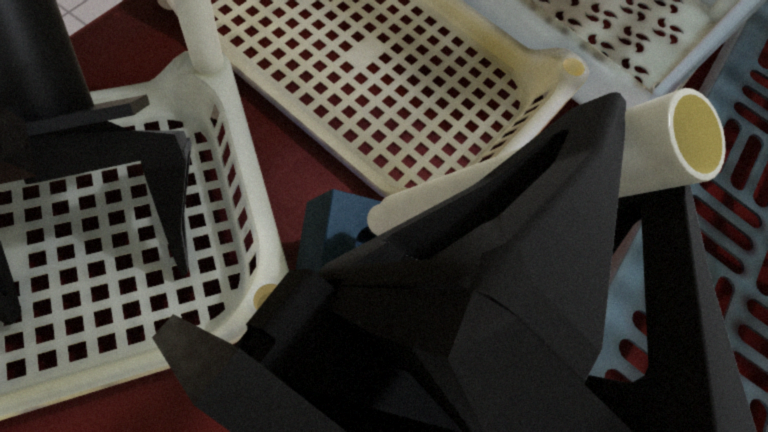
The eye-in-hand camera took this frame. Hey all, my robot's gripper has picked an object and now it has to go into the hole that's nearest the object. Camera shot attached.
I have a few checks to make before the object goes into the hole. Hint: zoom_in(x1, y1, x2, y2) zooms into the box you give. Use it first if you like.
zoom_in(260, 120, 460, 320)
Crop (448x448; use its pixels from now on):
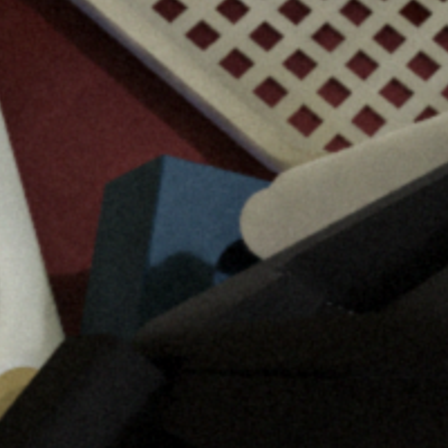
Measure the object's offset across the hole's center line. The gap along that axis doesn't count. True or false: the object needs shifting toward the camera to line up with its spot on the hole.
False
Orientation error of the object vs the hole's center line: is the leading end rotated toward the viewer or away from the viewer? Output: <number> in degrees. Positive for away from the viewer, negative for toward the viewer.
-0.5
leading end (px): (272, 225)
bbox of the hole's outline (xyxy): [213, 236, 296, 327]
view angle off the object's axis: 28.6°
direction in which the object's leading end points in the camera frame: [-0.47, 0.13, 0.87]
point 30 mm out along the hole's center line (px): (319, 268)
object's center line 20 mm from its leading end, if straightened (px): (320, 210)
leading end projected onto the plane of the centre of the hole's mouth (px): (217, 241)
